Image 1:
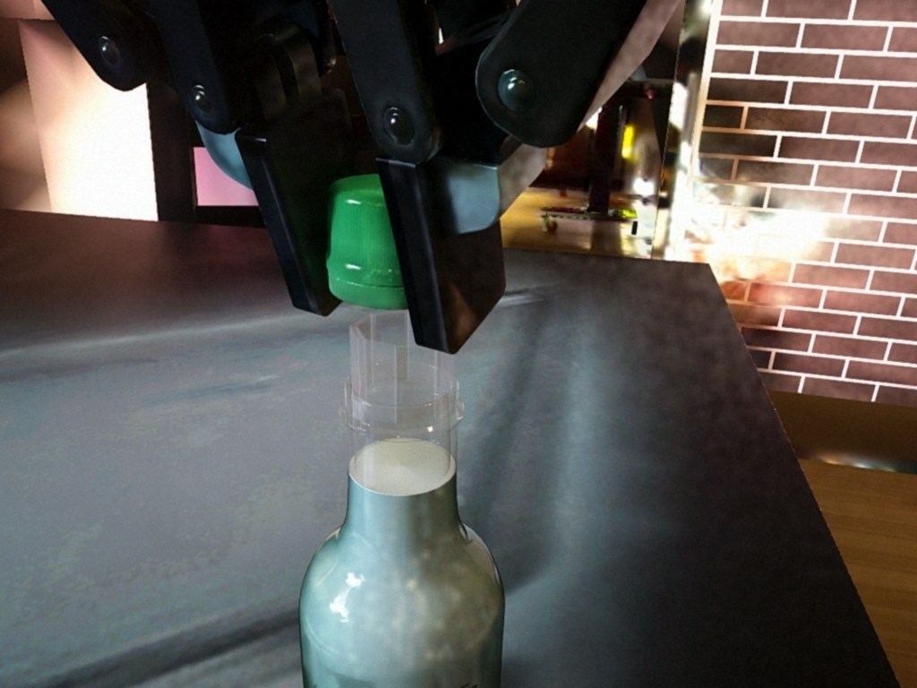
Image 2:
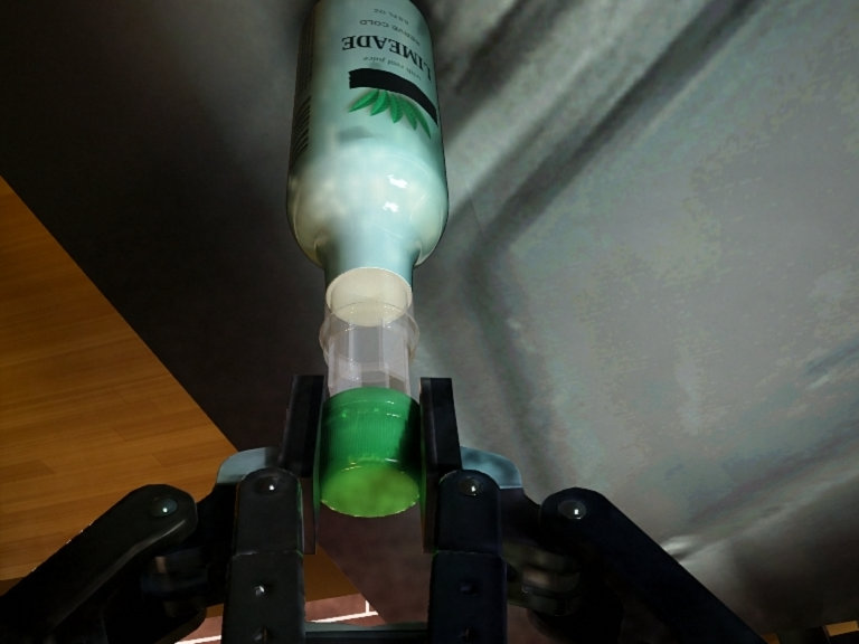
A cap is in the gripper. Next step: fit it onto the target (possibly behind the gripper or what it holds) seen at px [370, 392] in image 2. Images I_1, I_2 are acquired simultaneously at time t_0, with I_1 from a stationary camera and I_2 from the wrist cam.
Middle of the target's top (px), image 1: (402, 328)
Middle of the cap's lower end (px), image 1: (396, 288)
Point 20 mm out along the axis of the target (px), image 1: (402, 228)
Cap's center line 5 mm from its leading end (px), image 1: (396, 262)
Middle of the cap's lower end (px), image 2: (370, 418)
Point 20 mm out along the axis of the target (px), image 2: (370, 463)
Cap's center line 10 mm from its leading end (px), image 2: (370, 454)
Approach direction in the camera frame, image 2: [-0.06, -0.75, 0.66]
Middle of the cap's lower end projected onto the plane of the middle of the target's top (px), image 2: (370, 387)
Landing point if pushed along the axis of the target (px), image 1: (396, 331)

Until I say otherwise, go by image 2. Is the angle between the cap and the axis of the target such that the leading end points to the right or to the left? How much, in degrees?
1 deg right

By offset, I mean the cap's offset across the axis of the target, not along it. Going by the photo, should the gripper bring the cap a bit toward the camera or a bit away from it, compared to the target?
A bit away from the camera, 2.0 mm.

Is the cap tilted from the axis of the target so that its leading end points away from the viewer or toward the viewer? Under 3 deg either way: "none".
none

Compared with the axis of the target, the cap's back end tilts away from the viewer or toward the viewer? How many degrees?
0 deg
